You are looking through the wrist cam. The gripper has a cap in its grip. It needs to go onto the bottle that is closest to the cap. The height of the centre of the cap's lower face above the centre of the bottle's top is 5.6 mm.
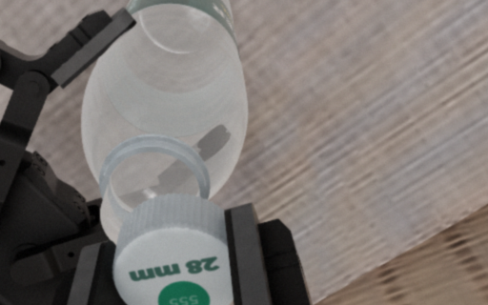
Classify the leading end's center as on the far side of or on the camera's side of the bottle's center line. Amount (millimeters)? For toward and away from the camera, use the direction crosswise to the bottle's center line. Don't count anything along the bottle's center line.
far side, 2.9 mm

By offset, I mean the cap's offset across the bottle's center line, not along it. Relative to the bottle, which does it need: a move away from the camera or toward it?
toward

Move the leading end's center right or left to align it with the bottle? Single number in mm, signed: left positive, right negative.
8.3

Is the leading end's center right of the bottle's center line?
yes

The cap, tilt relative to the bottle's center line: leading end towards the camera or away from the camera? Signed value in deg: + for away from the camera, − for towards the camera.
0
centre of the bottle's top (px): (149, 218)
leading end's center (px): (178, 243)
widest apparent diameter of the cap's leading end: 121 px
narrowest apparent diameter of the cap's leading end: 98 px
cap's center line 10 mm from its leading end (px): (177, 270)
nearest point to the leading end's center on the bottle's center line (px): (147, 230)
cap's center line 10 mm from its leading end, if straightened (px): (176, 269)
